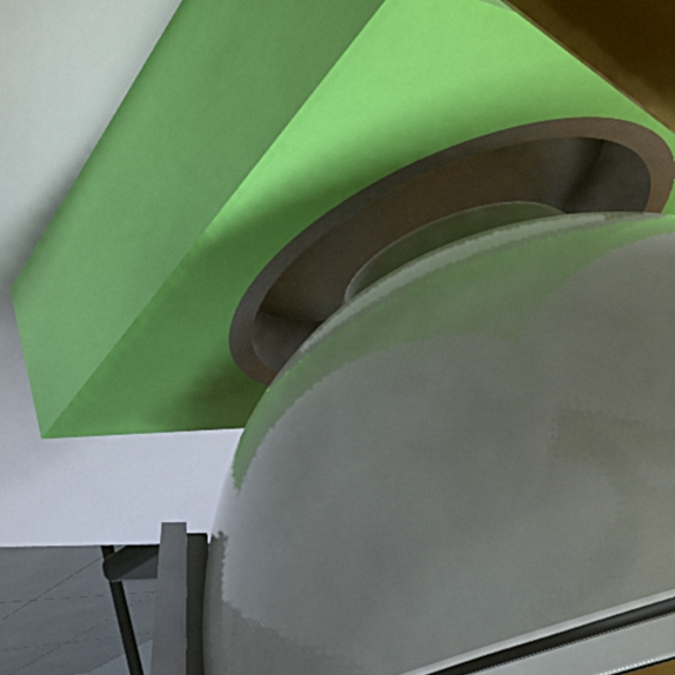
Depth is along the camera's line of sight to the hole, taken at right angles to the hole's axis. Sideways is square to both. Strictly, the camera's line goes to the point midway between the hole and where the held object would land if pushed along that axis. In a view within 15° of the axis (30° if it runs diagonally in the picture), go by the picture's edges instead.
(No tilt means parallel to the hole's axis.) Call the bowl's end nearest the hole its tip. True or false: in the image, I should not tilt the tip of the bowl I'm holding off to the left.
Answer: False
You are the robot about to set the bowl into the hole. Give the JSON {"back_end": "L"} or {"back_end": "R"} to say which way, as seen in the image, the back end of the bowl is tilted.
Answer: {"back_end": "L"}
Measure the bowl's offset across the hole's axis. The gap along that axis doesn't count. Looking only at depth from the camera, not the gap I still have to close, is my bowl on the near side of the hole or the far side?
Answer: It's on the near side.
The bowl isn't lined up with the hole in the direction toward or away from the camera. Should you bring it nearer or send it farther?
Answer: Farther
